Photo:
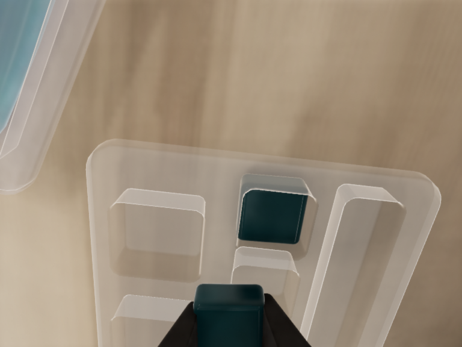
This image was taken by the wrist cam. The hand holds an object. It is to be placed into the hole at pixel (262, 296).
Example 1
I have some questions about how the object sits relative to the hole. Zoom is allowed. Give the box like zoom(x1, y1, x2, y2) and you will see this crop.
zoom(60, 97, 310, 347)
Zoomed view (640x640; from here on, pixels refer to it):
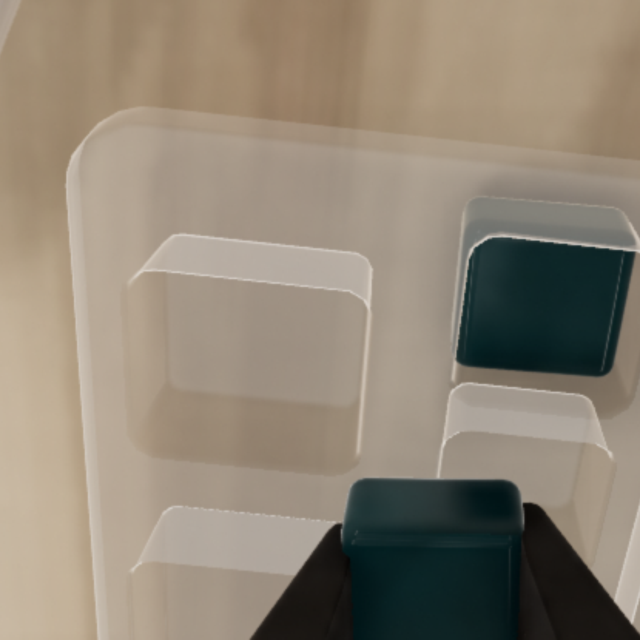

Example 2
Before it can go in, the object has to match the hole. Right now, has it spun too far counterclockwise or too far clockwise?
counterclockwise

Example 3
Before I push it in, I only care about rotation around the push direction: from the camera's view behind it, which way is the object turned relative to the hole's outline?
Counterclockwise

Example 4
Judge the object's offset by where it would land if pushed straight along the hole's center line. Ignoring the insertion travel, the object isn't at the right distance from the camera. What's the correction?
Move it farther from the camera.

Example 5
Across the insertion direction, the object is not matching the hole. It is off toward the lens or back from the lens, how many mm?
Toward the lens, 3 mm.

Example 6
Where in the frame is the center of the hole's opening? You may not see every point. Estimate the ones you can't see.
x=518, y=509

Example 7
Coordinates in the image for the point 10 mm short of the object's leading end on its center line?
x=433, y=603

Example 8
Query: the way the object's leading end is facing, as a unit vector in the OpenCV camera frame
[0.03, -0.40, 0.92]

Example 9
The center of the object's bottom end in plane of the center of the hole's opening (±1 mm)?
No

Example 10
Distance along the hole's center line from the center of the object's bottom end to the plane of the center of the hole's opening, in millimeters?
7 mm

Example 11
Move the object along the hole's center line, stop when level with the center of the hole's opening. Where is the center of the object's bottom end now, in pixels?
x=437, y=494

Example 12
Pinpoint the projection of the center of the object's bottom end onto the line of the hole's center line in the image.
x=521, y=551
